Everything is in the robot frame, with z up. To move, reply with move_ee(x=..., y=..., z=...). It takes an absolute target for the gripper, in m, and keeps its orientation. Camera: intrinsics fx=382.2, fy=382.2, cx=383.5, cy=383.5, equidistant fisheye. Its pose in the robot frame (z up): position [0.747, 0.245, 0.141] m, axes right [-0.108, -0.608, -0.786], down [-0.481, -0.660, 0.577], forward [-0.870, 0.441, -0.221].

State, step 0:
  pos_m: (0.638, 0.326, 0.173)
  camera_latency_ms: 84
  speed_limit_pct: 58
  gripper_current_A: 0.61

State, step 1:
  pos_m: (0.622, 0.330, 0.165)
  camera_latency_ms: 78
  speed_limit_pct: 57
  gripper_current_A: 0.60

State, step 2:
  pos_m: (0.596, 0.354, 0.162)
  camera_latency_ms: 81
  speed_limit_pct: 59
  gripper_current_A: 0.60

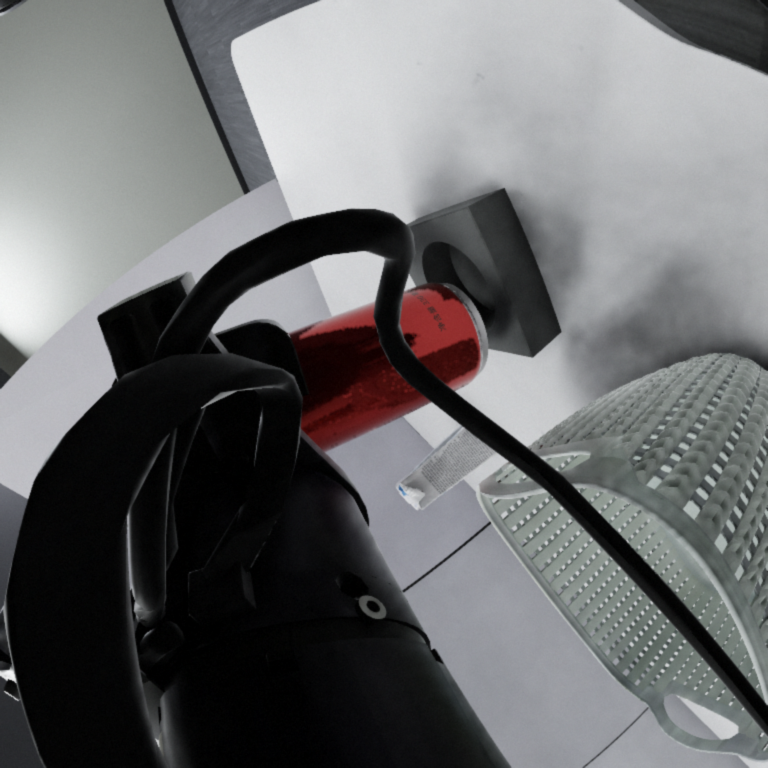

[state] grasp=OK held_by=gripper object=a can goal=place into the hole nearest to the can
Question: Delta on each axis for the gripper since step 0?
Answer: (-0.042, 0.028, -0.011)
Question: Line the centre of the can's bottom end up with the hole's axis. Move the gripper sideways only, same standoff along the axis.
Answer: move_ee(x=0.596, y=0.376, z=0.162)
